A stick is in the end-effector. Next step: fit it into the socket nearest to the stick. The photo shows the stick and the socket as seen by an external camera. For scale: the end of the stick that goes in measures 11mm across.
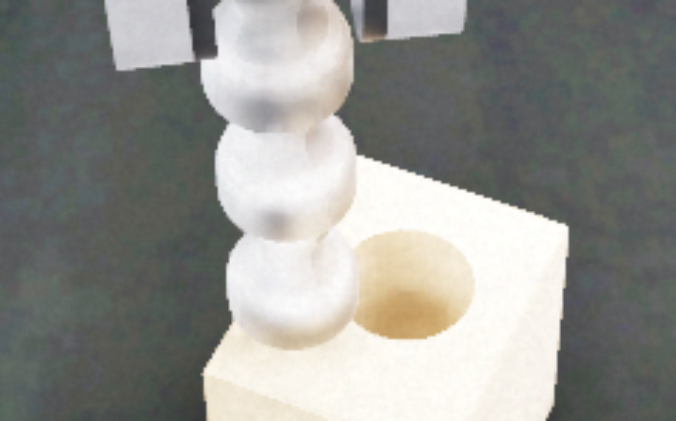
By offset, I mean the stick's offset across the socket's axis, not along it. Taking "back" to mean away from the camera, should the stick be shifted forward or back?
back
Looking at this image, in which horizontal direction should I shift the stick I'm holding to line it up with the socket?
To the right.
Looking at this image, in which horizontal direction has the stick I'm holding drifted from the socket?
To the left.
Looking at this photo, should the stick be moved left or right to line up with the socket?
It should be moved right.
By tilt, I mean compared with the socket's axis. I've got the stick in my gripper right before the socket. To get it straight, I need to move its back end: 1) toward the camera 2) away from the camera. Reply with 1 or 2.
2
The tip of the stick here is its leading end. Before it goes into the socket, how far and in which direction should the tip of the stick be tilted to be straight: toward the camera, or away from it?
4° toward the camera
